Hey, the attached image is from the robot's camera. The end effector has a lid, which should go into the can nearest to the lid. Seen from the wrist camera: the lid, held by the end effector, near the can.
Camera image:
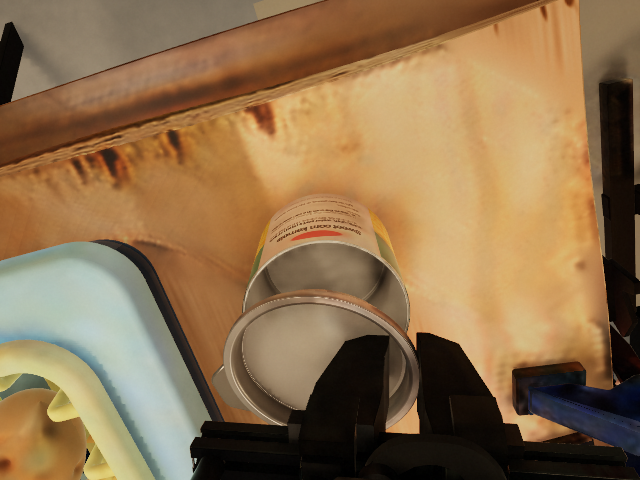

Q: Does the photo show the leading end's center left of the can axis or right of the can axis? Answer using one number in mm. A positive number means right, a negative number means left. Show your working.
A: Leading end at (323,355), can at (326,317)
Gap along the axis ≈ 18.5 mm
Pushed straight in, it lands at (322,325)
Its miss has a component of 3.4 px left
Scale that way ≈ 2.79 px/mm
Offset = 3.4 / 2.79 = 1.2 mm
Answer: -1.2

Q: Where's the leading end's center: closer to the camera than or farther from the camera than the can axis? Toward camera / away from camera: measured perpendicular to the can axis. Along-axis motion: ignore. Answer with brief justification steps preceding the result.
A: Leading end at (323,355), can at (326,317)
Gap along the axis ≈ 18.5 mm
Pushed straight in, it lands at (322,325)
Its miss has a component of 8.1 px farther from the camera
Scale that way ≈ 2.42 px/mm
Offset = 8.1 / 2.42 = 3.3 mm
Answer: Farther

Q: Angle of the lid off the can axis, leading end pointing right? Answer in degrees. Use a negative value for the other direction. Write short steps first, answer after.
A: Leading end at (323,355)
10 mm back along its center line: (318,378)
If it were straight, that would be at (323,374)
The difference has a component of 4.7 px left
At about 3.24 px/mm, that's 4.7 / 3.24 = 1.5 mm
Its tail end leans asin(1.5 / 10) = 9° that way, so its leading end points right
Answer: 9

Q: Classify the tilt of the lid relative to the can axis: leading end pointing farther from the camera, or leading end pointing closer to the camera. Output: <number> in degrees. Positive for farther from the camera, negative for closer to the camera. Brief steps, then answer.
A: If it were straight, the lid would be seen about 35° from end-on
It's seen about 44° from end-on
Its tail end leans 44 - 35 = 9° farther from the camera, so its leading end points closer to the camera
Answer: -9
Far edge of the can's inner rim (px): (327,383)
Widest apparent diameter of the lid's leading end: 168 px
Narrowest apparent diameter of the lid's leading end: 122 px
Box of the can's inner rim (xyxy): [245, 242, 406, 383]
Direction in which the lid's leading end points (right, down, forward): [0.14, -0.51, 0.85]
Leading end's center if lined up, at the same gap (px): (326,346)
